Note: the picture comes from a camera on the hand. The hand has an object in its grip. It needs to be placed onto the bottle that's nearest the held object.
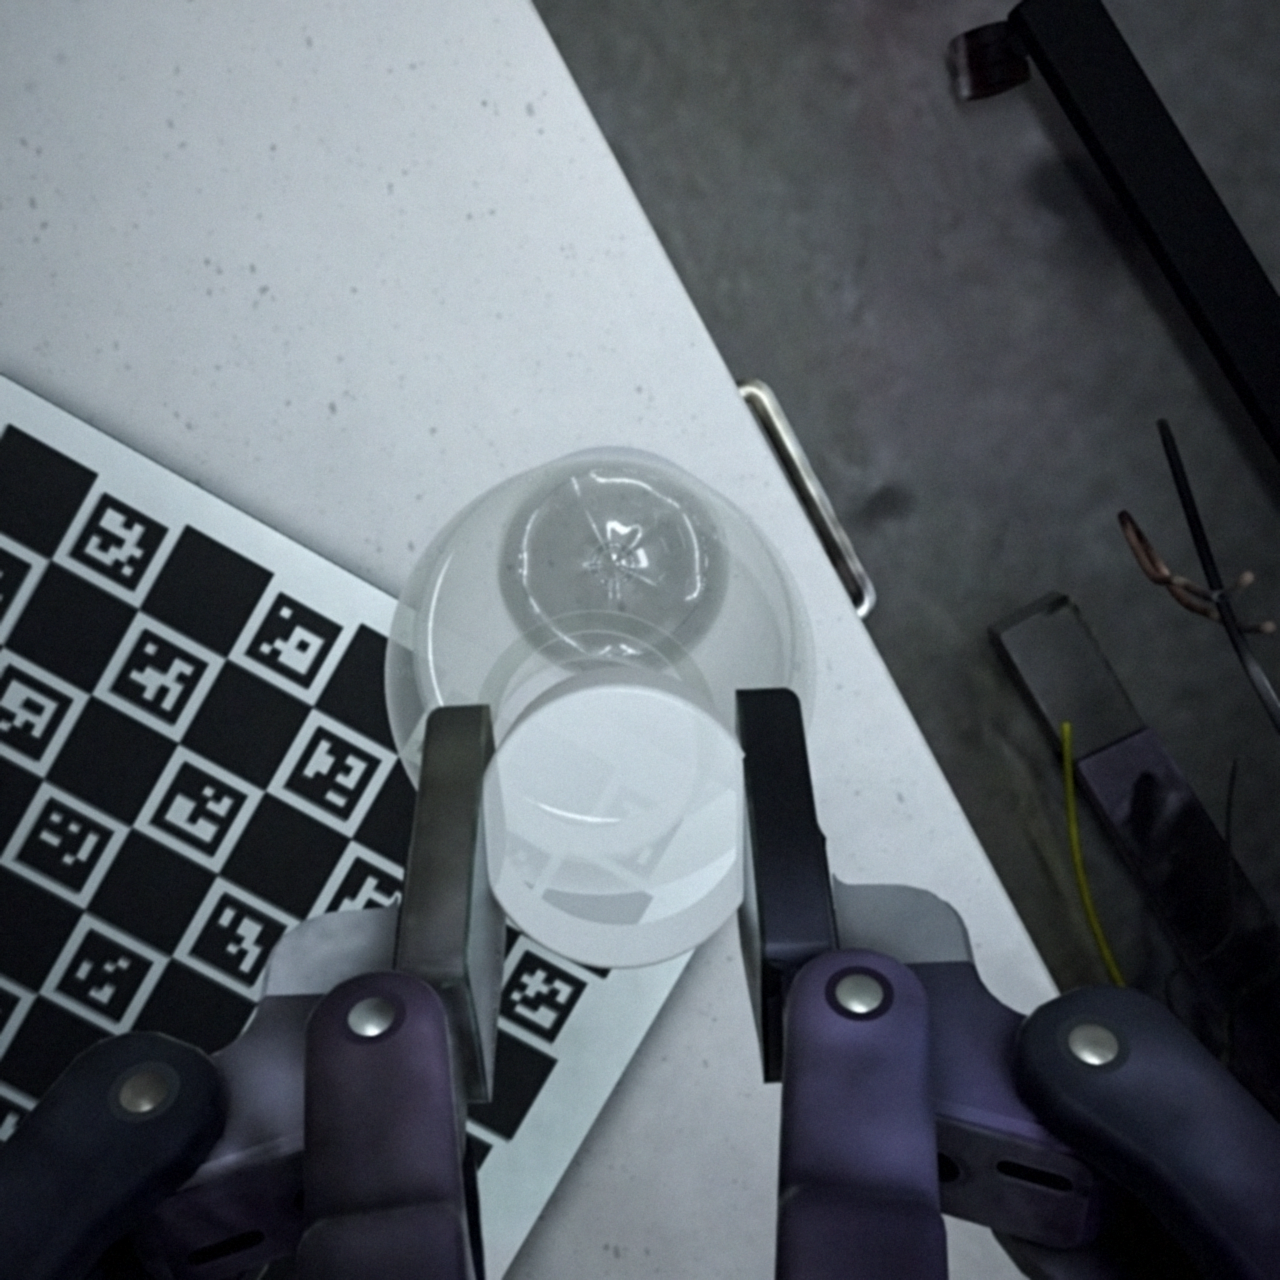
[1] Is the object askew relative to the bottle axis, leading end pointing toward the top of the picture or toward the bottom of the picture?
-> Down
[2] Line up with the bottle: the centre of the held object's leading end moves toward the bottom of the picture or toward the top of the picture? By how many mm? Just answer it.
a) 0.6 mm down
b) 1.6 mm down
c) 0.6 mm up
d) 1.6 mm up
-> c
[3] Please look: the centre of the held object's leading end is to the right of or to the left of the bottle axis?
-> Right
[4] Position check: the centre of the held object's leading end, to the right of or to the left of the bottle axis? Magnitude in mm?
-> Right, 3.5 mm
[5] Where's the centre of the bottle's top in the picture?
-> [595, 734]
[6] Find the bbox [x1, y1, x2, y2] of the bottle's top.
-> [472, 612, 718, 854]
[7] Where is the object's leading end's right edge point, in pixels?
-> [752, 796]
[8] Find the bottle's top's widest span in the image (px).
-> 247 px
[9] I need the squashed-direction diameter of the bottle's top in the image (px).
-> 241 px
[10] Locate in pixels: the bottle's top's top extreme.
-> [594, 611]
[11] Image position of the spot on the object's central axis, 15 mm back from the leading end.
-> [619, 823]
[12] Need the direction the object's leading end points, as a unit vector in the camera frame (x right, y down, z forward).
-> [0.00, -0.08, 1.00]
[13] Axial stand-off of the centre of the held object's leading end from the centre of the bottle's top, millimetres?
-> Hard to tell from nearly end-on: probably 20 to 42 mm. A side view would help.
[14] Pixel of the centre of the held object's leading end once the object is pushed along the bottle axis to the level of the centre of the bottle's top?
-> [621, 739]
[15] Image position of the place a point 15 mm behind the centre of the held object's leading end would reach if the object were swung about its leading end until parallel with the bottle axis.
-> [620, 830]
